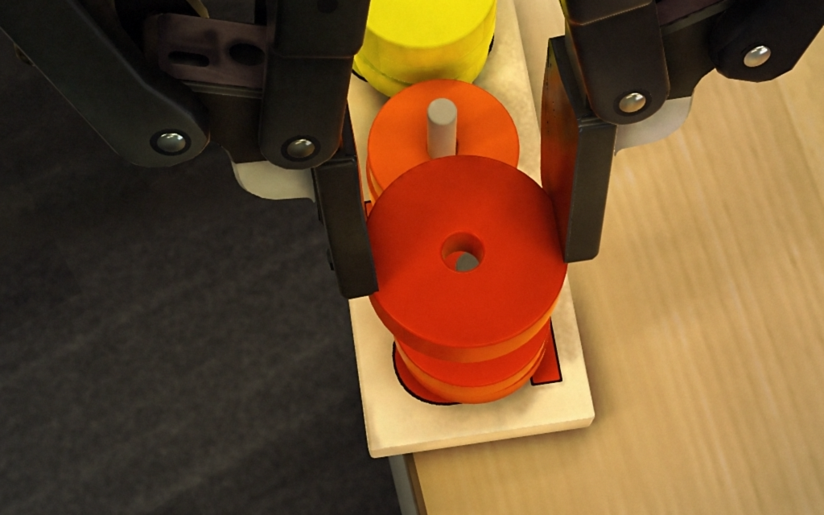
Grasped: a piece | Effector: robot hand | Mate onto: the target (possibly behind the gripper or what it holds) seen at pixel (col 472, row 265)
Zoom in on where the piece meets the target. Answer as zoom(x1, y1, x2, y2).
zoom(250, 90, 600, 440)
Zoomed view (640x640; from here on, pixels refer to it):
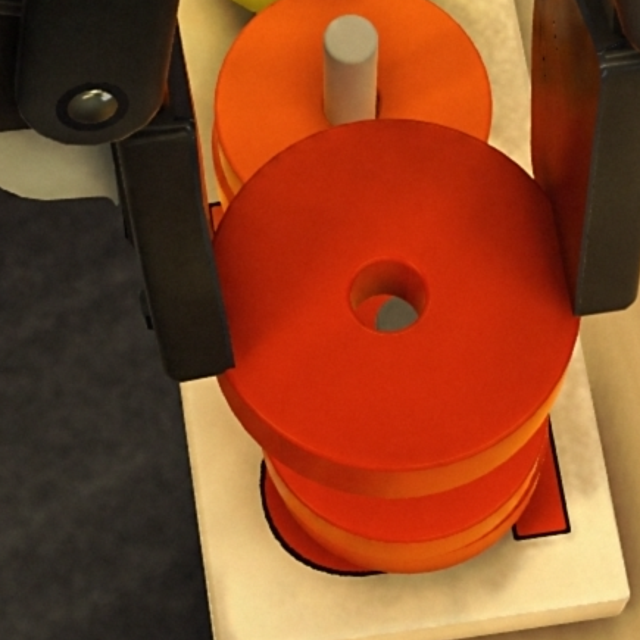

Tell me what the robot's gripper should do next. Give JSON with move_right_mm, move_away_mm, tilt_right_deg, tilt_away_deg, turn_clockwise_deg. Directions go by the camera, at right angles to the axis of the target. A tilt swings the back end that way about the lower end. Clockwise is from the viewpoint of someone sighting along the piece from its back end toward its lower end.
{"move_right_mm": 1.7, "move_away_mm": 8.9, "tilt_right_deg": 0, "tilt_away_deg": -1, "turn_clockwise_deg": 0}

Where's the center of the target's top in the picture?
(405, 321)

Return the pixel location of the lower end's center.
(389, 324)

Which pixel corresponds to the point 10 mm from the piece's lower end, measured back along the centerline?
(392, 288)

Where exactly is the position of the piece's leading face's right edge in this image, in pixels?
(571, 340)

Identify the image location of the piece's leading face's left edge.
(208, 308)

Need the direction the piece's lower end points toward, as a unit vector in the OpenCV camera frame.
[0.01, 0.35, 0.94]

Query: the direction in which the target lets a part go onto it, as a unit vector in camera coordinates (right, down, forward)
[0.01, 0.33, 0.94]

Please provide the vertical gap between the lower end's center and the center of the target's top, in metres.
0.0245 m

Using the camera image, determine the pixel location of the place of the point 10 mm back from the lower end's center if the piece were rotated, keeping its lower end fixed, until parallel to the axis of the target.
(391, 290)

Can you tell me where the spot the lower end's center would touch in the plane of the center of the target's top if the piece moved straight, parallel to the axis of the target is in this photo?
(384, 395)
